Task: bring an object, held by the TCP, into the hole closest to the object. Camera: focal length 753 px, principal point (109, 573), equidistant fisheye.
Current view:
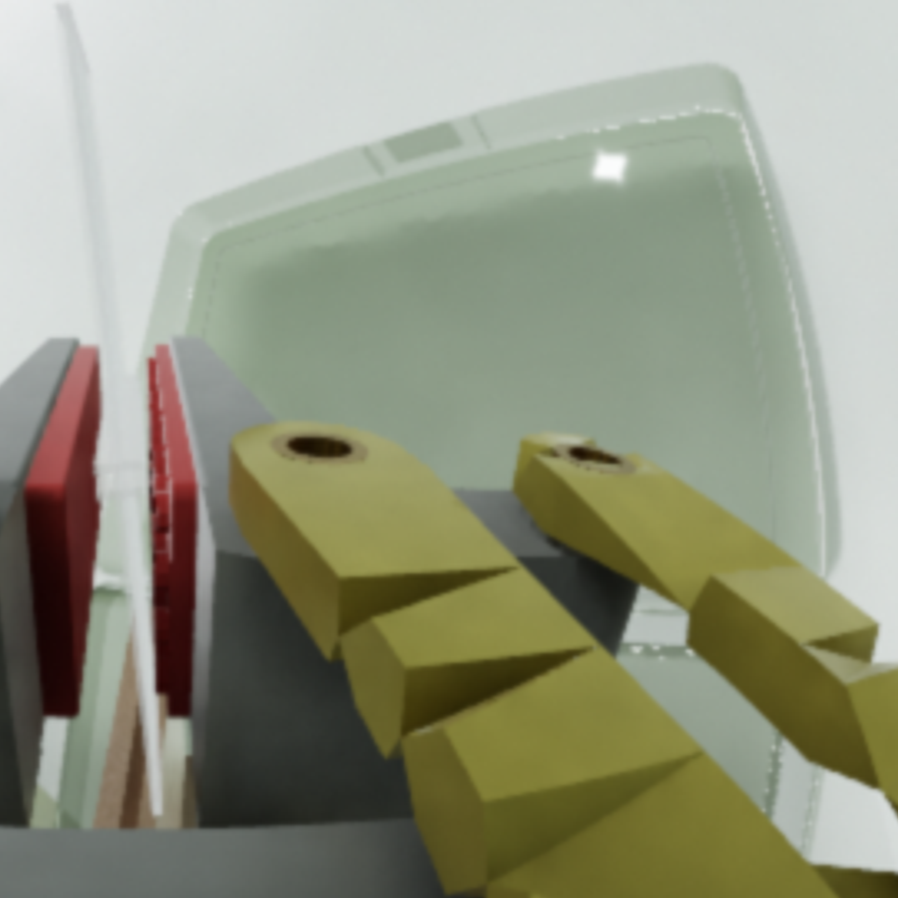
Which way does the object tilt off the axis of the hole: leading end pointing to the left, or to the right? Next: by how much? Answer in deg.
Right, 1 degree
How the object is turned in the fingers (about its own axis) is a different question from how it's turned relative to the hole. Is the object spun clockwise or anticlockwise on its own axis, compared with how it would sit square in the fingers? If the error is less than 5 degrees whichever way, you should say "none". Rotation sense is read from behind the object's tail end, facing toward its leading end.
none
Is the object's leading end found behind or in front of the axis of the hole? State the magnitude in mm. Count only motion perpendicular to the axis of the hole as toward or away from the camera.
Behind, 2 mm
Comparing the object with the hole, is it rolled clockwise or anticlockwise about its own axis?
Anticlockwise
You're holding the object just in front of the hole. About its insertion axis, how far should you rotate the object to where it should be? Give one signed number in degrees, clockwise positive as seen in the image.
+5°
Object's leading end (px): (154, 724)
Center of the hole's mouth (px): (140, 737)
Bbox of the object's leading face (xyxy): [148, 651, 162, 820]
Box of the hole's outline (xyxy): [117, 662, 157, 836]
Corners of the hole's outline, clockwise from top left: (143, 662), (157, 662), (136, 836), (117, 836)
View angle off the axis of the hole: 51 degrees
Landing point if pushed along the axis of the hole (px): (155, 730)
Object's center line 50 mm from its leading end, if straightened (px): (131, 457)
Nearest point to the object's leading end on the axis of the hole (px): (140, 731)
